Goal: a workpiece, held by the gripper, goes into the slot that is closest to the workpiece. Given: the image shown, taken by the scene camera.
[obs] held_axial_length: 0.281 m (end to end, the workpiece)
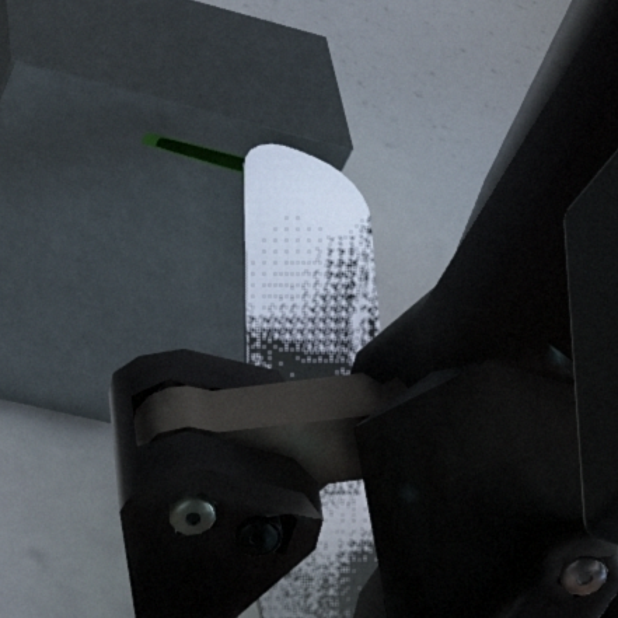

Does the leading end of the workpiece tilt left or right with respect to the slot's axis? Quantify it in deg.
5.7° right
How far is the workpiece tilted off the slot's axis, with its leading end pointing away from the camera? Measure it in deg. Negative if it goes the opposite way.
-1.0
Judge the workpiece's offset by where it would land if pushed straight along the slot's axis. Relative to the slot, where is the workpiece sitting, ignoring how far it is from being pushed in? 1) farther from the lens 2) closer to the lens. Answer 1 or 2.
2
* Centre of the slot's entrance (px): [226, 160]
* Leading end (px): [305, 155]
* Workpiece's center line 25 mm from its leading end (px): [309, 236]
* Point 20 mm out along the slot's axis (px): [237, 220]
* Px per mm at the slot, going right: 4.9
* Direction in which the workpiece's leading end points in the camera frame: [-0.01, -0.64, 0.77]
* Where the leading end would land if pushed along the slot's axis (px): [298, 123]
